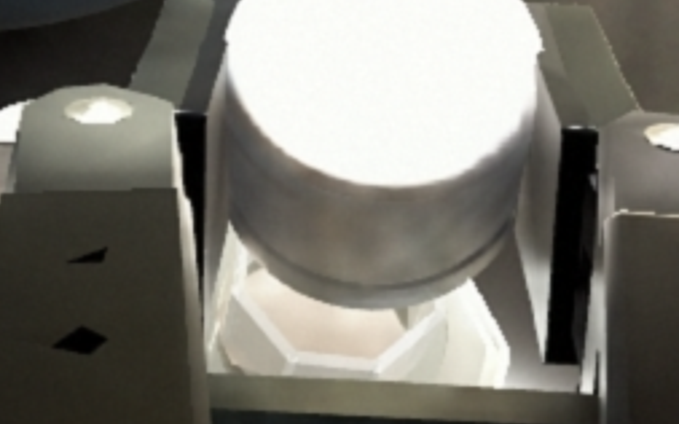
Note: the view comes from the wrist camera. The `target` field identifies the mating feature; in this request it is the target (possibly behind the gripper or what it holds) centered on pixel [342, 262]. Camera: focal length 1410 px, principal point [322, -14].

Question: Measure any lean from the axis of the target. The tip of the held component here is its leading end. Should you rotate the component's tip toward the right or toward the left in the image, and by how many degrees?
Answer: Toward the left, 7°
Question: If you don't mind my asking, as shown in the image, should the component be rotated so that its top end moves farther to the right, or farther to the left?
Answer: Its top end should move 7° farther to the right.
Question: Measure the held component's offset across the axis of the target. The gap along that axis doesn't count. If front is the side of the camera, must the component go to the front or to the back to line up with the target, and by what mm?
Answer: To the front, 2.1 mm.
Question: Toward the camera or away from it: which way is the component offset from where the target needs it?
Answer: Away
